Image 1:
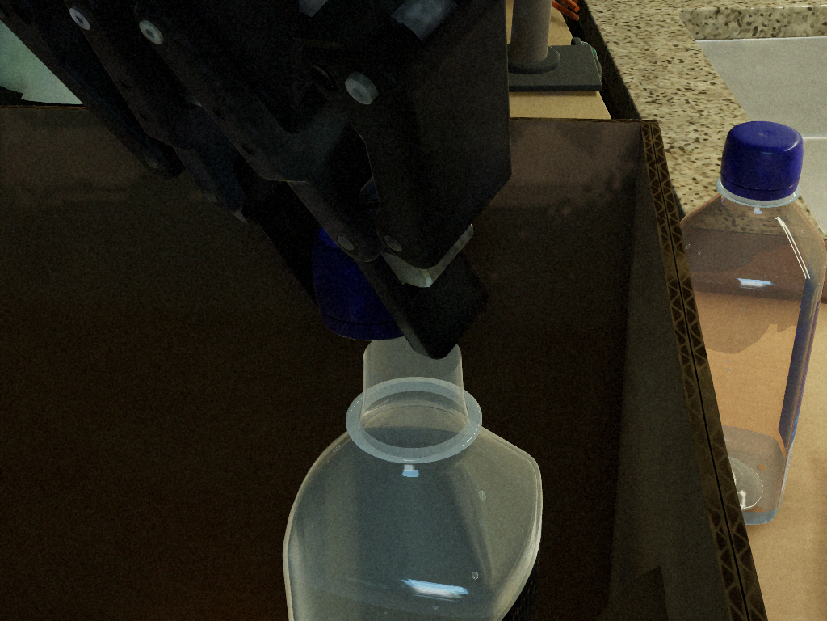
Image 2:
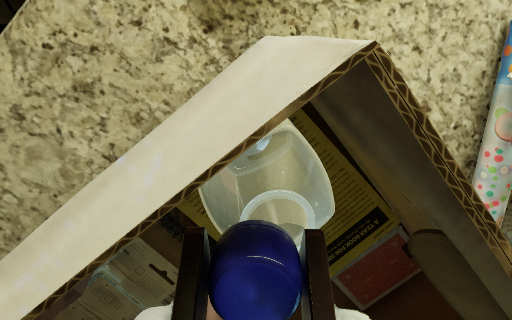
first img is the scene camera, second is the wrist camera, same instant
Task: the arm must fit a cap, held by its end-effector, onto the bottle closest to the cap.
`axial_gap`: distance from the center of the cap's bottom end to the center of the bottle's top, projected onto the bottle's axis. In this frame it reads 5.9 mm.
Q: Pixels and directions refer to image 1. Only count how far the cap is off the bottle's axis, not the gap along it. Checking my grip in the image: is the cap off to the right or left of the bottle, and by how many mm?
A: Left, 6.4 mm

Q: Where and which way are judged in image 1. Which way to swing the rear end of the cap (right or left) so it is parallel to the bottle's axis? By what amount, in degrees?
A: Right, 5°

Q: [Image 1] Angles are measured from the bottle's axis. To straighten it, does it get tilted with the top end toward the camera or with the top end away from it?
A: Top toward

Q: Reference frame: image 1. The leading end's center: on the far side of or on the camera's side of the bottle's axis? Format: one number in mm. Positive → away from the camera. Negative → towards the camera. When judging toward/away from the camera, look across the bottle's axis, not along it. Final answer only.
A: 10.4

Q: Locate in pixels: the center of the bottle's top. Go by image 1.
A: x=412, y=355

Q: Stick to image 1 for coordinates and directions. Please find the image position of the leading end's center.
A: x=383, y=310

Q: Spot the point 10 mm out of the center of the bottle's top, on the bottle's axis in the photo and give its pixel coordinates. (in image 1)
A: x=411, y=319

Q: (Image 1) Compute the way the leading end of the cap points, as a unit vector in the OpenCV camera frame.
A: [0.10, 0.88, 0.47]

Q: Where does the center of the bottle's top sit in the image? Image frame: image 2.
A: x=285, y=249

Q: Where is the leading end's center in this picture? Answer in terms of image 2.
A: x=255, y=254

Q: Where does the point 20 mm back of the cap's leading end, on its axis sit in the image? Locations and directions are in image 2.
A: x=255, y=292

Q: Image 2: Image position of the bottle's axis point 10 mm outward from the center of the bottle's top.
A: x=290, y=265

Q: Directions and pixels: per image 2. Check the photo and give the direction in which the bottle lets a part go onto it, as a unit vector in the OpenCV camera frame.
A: [-0.10, -0.34, 0.94]

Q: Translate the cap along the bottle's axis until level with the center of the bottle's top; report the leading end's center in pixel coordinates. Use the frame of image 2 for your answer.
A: x=254, y=245

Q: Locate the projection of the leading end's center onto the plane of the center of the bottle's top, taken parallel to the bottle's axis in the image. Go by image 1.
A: x=384, y=331
